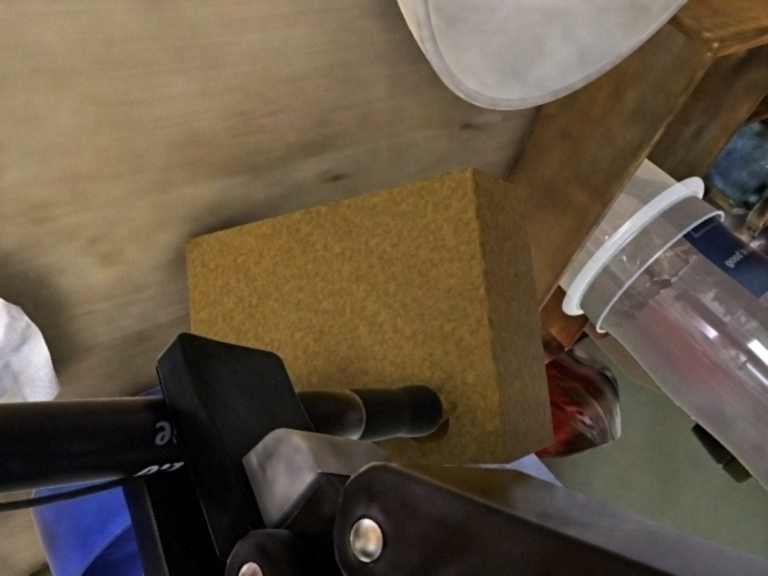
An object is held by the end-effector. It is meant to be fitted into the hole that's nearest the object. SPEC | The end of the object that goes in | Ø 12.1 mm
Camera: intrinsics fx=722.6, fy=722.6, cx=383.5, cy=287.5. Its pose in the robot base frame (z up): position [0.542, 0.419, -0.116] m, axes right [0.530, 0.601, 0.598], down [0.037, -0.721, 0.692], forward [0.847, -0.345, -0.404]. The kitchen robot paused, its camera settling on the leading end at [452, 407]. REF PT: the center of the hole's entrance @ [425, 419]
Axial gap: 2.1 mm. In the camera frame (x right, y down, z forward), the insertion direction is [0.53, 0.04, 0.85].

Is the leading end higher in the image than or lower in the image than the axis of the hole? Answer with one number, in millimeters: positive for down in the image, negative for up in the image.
-1.5
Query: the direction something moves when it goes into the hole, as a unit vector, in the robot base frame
[1.00, 0.00, 0.00]
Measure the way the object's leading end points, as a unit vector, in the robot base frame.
[1.00, -0.01, 0.07]
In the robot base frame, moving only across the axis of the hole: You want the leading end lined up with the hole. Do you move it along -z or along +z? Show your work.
Move down in the image ≈ 1.5 mm, along [0.00, -0.49, 0.87]
Move farther from the camera ≈ 9.8 mm, along [0.00, -0.87, -0.49]
z: 1.5 × 0.87 + 9.8 × -0.49 = -3.5 mm
=> -z
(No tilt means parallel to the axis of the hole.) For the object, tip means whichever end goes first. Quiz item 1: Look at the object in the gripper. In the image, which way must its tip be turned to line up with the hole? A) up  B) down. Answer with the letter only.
A
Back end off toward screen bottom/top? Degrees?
Toward screen top, 4°
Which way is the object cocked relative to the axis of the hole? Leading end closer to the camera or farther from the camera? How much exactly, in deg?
closer, 1 degree
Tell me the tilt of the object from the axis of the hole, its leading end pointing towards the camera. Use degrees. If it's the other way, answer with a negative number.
1
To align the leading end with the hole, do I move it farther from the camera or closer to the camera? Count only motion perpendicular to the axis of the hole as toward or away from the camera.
farther
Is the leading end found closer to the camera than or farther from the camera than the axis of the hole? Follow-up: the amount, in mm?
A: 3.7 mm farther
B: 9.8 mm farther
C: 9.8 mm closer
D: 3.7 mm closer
C
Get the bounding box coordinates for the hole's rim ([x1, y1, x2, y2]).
[402, 392, 449, 445]
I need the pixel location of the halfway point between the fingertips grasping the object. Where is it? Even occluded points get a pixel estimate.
[194, 388]
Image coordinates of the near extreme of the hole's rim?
[448, 413]
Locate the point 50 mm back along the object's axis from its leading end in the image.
[331, 418]
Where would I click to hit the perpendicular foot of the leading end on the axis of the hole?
[421, 420]
